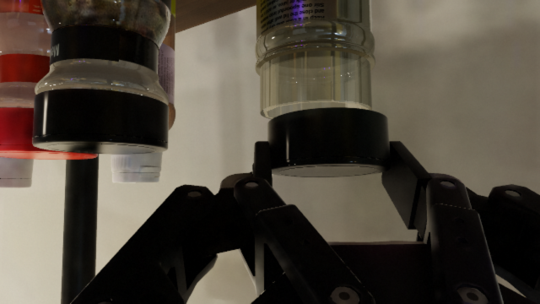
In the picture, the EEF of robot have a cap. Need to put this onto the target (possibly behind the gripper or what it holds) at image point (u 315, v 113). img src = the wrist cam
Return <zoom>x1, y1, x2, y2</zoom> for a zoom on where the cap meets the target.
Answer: <zoom>250, 0, 490, 240</zoom>
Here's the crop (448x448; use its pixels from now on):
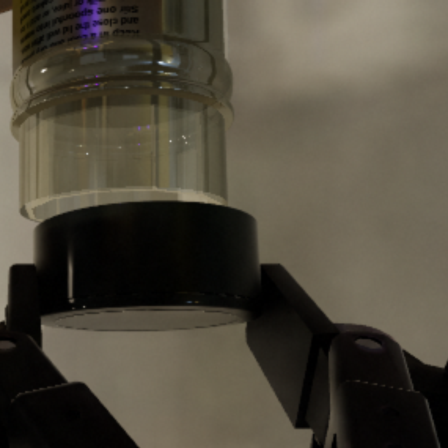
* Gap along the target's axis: 5 mm
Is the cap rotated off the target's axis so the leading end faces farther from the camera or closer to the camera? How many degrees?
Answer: Farther, 4.1°
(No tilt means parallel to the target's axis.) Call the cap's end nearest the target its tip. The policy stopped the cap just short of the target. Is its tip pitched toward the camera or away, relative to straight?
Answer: Its tip is pitched away from the camera.
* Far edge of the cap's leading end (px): (141, 254)
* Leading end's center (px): (142, 231)
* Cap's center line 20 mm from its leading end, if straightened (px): (144, 313)
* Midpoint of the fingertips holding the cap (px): (141, 297)
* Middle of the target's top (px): (121, 211)
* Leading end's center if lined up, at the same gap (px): (122, 232)
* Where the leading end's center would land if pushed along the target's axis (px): (141, 211)
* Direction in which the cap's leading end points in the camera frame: [-0.01, -0.99, 0.17]
